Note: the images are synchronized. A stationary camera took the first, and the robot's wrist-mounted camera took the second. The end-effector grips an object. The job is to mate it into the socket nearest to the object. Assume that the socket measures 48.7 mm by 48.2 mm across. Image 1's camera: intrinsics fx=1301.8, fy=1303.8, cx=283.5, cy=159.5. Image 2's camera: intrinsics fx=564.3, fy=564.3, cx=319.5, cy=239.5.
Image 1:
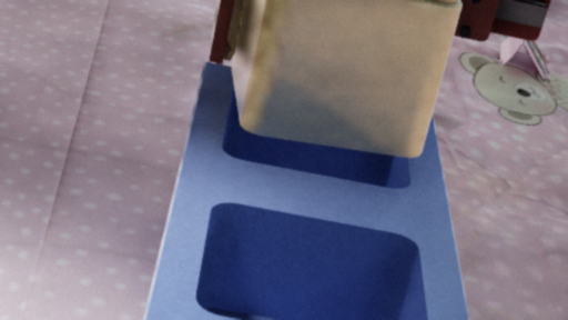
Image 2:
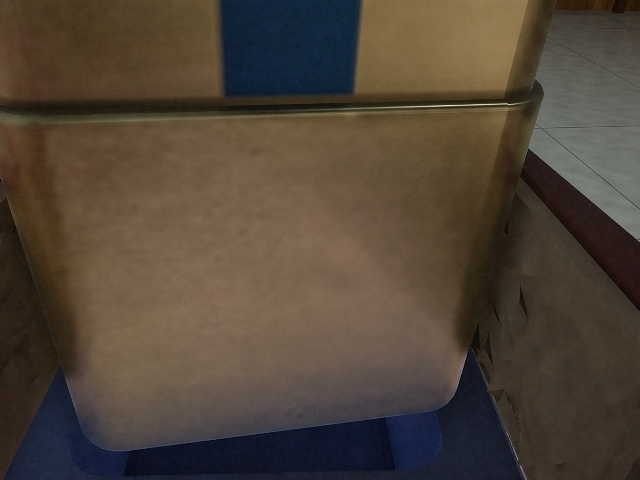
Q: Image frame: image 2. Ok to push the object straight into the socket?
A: Not yet. Turn the object 7 degrees clockwise, as seen from its top. Then guide it straight in.

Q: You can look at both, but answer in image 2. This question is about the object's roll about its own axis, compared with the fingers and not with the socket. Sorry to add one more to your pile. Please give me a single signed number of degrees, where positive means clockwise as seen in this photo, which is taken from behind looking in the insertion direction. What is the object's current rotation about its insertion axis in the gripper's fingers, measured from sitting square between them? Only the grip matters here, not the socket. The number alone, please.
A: -8

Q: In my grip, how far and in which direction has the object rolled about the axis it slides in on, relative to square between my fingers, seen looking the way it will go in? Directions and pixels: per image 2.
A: 8° counterclockwise

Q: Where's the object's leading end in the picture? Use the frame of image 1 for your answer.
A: (322, 109)

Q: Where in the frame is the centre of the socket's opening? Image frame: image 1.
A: (317, 133)

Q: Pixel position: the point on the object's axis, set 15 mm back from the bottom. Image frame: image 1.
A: (335, 57)

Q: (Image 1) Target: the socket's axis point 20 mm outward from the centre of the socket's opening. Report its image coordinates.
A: (333, 65)

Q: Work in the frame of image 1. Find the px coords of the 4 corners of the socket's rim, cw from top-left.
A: (233, 82), (402, 114), (412, 192), (220, 155)

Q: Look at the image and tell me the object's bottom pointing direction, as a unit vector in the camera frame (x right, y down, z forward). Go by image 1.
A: [-0.20, 0.89, 0.41]

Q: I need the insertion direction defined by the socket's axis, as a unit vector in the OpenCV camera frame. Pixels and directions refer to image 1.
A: [-0.19, 0.88, 0.43]

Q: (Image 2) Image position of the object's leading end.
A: (263, 300)

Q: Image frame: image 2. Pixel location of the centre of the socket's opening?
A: (263, 334)

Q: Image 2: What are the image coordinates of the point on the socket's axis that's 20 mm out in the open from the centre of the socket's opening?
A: (263, 229)

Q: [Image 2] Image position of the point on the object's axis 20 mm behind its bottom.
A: (262, 186)

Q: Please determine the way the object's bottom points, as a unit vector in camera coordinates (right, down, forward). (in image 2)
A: [-0.05, 0.81, 0.59]

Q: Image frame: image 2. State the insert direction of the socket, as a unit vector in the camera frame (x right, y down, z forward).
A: [-0.06, 0.82, 0.57]

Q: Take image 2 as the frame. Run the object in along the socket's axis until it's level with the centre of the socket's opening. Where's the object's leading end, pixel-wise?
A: (263, 334)

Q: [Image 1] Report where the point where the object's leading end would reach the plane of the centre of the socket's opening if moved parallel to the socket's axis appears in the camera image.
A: (317, 133)
